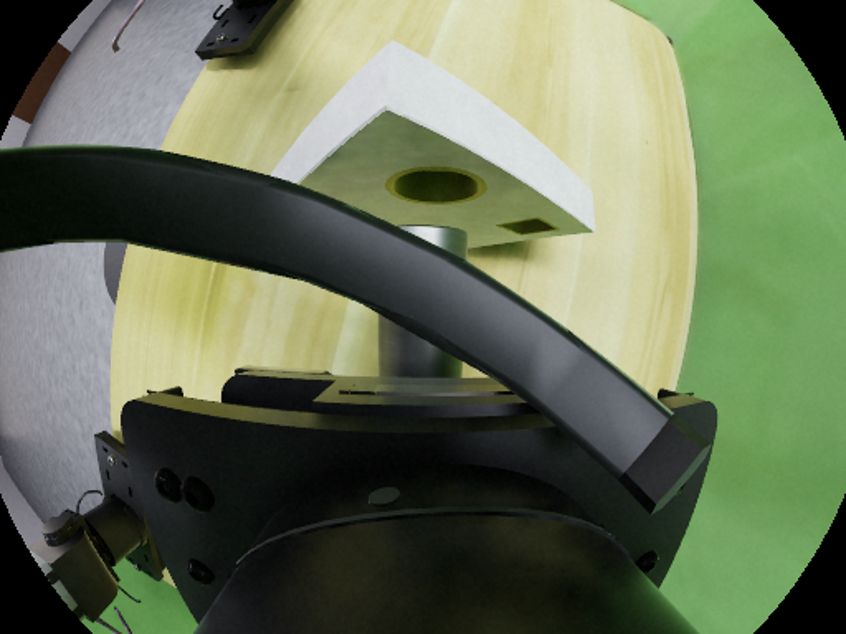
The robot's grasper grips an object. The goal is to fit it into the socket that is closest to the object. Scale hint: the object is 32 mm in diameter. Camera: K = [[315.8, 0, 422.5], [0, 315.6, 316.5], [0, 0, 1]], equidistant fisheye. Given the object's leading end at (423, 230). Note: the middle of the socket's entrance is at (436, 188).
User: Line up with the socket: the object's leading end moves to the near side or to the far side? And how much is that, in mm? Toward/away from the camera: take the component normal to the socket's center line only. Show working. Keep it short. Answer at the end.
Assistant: Leading end at (423, 230), socket at (436, 188)
Gap along the axis ≈ 18.2 mm
Pushed straight in, it lands at (424, 184)
Its miss has a component of 3.0 px to the near side
Scale that way ≈ 1.0 px/mm
Offset = 3.0 / 1.0 = 3.0 mm
Answer: far side, 3.0 mm

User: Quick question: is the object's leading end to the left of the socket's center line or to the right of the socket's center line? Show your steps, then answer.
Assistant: Leading end at (423, 230), socket at (436, 188)
Gap along the axis ≈ 18.2 mm
Pushed straight in, it lands at (424, 184)
Its miss has a component of 11.3 px left
Scale that way ≈ 2.65 px/mm
Offset = 11.3 / 2.65 = 4.3 mm
Answer: left

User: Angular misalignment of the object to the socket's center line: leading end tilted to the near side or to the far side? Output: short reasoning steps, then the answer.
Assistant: If it were straight, the object would be seen about 75° from end-on
It's seen about 83° from end-on
Its tail end leans 83 - 75 = 8° to the far side, so its leading end points to the near side
Answer: near side

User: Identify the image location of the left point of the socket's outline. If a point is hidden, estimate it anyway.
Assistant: (393, 187)

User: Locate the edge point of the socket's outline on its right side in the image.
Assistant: (478, 190)

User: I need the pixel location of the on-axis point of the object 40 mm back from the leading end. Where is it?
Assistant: (420, 339)

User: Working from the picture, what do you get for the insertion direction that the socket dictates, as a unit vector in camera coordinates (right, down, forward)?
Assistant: [0.02, -1.00, -0.02]

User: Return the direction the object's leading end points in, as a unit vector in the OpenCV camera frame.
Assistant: [0.03, -0.99, -0.15]

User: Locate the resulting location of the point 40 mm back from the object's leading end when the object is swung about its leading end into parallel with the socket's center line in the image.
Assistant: (420, 342)
